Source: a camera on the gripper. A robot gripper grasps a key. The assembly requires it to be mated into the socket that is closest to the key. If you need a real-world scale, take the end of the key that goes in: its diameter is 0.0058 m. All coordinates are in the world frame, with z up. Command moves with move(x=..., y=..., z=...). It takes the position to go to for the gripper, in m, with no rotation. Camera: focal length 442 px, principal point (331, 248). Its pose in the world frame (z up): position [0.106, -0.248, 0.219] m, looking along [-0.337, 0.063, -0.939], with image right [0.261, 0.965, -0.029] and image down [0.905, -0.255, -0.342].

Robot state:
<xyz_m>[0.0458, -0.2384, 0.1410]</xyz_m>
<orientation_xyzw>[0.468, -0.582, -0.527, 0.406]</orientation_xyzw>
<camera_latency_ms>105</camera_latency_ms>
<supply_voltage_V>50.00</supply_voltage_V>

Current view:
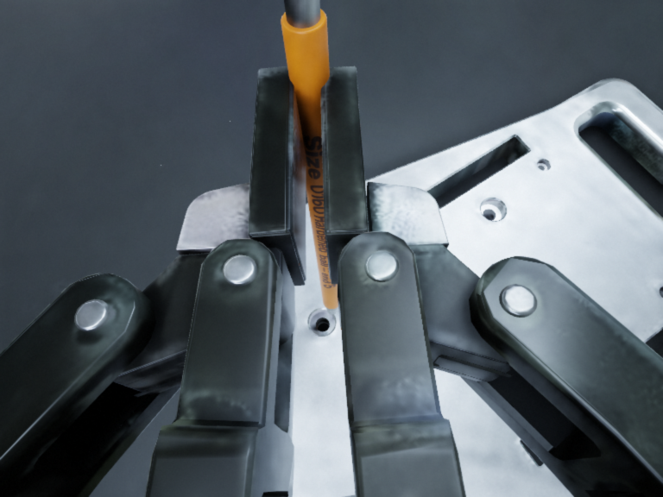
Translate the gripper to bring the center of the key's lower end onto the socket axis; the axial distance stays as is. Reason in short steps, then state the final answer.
Now at [0.0458, -0.2384, 0.1410]
Move by [0.0033, -0.0061, 0.0000]
x: 0.0458 + 0.0033 = 0.0491
y: -0.2384 - 0.0061 = -0.2445
z: 0.1410 + 0.0000 = 0.1410
Final answer: move(x=0.0491, y=-0.2445, z=0.1410)
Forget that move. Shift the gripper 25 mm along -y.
move(x=0.0458, y=-0.2634, z=0.1410)
